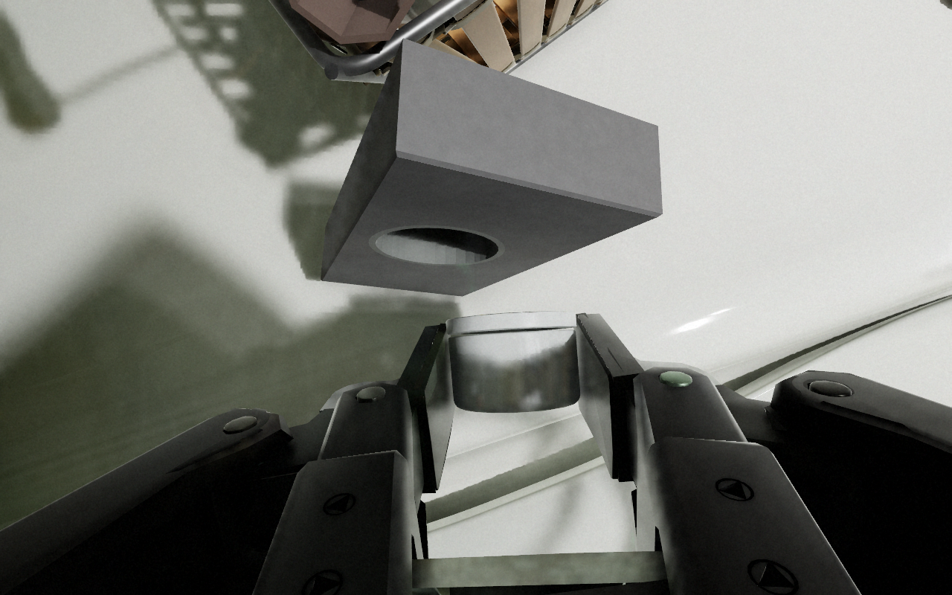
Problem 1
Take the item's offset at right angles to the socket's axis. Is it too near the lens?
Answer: Yes
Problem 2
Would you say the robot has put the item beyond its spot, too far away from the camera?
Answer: No
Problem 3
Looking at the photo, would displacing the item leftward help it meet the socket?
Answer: Yes
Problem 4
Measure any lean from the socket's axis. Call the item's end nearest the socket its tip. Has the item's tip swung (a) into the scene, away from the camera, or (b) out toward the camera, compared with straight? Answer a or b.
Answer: b
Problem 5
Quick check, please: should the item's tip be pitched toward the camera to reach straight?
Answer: No
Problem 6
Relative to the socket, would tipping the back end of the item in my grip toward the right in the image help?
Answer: No
